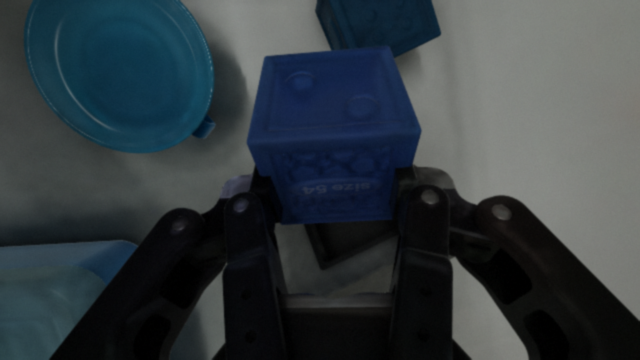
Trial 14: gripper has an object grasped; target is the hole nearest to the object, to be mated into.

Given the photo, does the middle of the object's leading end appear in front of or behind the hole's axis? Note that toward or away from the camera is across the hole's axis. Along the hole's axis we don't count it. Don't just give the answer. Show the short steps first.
Leading end at (334, 177), hole at (351, 199)
Gap along the axis ≈ 18.1 mm
Pushed straight in, it lands at (343, 196)
Its miss has a component of 5.3 px away from the viewer
Scale that way ≈ 1.45 px/mm
Offset = 5.3 / 1.45 = 3.7 mm
Answer: Behind

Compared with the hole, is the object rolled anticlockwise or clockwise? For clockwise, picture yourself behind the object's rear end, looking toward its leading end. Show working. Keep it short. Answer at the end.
Across its leading end, its midline runs from (283, 181) to (387, 174)
Matched to the hole, that would run from (285, 194) to (381, 161)
So it's rolled about 19° clockwise
Answer: Clockwise

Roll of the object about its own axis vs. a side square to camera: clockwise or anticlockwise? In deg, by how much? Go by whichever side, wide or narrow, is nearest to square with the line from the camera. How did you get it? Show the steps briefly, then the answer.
Across its leading end, its midline runs from (283, 181) to (387, 174)
Square to the camera, that would run from (283, 180) to (387, 174)
So it's rolled about 1° anticlockwise
Answer: Anticlockwise, 1 degree

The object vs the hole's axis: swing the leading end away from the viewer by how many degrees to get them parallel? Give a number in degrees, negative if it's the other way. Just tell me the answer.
-4

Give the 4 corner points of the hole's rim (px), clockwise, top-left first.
(295, 187), (372, 147), (425, 214), (325, 264)

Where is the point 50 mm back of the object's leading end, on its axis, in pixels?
(329, 93)

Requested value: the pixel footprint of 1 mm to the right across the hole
1.8

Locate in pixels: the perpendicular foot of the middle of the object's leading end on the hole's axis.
(343, 179)

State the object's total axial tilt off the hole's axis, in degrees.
14 degrees
